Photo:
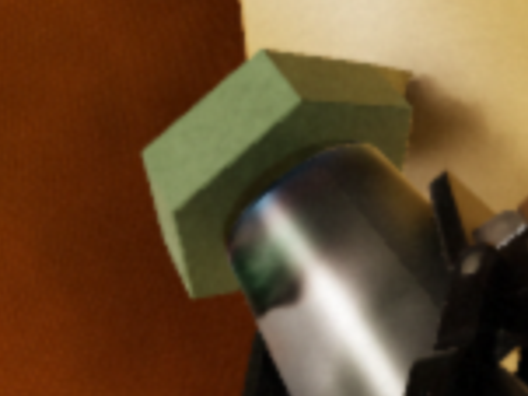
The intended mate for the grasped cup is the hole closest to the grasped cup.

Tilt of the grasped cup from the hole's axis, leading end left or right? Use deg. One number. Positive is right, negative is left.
-1

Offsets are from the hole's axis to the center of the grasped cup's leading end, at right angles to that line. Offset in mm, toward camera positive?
18.7 mm

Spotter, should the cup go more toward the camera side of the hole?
No

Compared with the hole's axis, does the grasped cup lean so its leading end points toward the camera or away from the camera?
Toward

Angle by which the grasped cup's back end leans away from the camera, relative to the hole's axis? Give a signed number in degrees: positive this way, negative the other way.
10

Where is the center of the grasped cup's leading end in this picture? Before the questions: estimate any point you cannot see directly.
(303, 202)

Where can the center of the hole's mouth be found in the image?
(302, 205)

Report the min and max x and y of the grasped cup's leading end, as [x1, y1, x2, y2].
[223, 140, 375, 260]

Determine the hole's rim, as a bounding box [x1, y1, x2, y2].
[223, 139, 374, 264]

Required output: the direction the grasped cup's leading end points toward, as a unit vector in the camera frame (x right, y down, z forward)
[-0.55, -0.68, 0.48]

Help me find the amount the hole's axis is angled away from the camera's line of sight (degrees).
59°

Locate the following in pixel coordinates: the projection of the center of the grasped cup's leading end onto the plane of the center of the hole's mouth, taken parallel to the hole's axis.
(285, 177)
